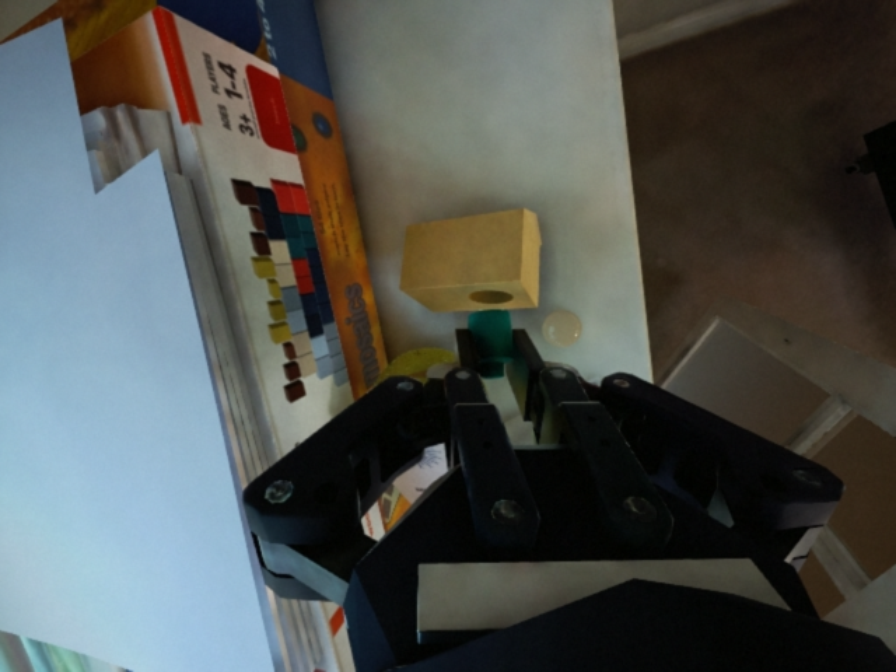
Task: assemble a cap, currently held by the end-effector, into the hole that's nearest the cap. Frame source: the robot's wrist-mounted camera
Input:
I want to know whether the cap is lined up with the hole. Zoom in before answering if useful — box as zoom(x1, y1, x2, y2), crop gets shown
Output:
zoom(380, 260, 540, 420)
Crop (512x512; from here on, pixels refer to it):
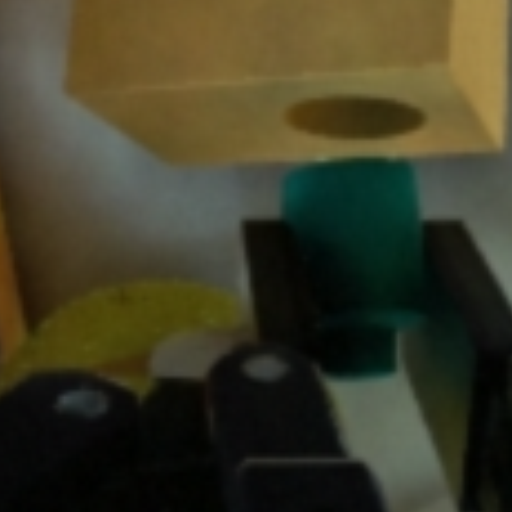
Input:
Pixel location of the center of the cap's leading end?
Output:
[347, 172]
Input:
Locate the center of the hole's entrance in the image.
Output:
[353, 118]
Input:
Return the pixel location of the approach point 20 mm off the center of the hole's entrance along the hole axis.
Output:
[345, 258]
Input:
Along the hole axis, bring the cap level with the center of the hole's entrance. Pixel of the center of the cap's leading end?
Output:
[351, 104]
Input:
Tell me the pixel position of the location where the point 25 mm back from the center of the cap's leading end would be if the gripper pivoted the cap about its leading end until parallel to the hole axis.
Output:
[337, 358]
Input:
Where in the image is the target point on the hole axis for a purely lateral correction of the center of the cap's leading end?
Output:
[349, 185]
